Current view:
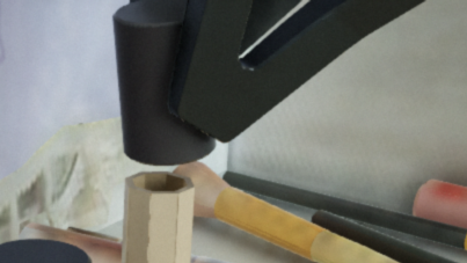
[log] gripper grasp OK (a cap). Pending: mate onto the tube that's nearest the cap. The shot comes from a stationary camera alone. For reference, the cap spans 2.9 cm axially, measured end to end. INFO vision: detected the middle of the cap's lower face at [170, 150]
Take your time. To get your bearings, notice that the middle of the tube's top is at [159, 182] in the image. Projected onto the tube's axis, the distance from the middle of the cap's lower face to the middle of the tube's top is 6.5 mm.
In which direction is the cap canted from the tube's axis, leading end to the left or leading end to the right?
Right
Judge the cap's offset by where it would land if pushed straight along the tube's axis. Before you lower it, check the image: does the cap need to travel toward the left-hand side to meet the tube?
Yes
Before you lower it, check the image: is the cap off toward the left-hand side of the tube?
No
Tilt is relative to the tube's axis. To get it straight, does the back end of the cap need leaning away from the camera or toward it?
Away from the camera
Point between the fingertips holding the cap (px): [172, 111]
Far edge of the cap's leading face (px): [170, 133]
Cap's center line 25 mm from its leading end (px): [161, 30]
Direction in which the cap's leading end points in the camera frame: [0.07, 0.92, 0.39]
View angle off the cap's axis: 69 deg
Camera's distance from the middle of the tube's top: 34.6 cm
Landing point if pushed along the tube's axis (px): [168, 180]
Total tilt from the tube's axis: 8 deg
